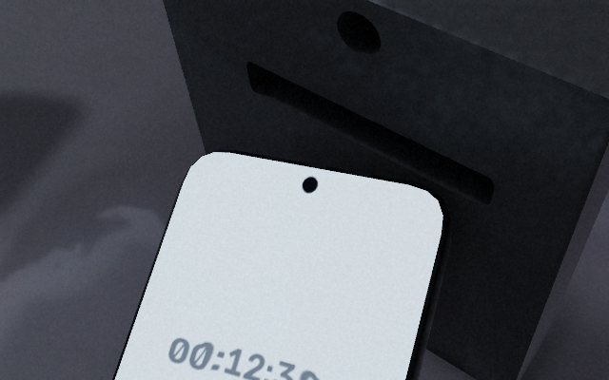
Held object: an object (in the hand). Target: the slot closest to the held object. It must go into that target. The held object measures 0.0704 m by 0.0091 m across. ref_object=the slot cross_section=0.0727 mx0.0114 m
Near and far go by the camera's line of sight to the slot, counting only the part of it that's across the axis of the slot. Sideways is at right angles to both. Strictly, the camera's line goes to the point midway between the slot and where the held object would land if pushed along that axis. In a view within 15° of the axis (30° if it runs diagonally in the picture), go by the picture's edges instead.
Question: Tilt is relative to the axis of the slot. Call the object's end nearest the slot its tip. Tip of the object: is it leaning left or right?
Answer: Left.

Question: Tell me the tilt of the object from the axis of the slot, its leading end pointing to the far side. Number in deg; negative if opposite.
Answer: -10

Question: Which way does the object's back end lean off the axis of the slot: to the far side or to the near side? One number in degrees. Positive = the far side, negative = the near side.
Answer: 10

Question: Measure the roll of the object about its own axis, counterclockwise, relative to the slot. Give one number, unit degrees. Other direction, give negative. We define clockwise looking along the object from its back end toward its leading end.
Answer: 4

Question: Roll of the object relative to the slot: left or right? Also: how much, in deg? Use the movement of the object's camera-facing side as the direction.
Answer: left, 4°

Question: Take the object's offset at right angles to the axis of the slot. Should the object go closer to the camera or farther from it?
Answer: Closer

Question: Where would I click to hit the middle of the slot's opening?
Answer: (360, 130)

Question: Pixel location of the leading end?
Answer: (321, 169)

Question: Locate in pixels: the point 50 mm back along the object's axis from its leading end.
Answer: (263, 365)

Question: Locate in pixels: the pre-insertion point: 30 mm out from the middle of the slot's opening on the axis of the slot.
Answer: (287, 212)

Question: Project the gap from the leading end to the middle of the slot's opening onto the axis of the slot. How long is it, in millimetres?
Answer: 11.4 mm

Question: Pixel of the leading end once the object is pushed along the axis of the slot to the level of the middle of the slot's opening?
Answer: (347, 140)

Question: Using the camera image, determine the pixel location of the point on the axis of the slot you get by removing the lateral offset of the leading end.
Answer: (334, 160)

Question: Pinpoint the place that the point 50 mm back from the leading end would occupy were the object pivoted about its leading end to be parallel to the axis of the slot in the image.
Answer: (188, 317)
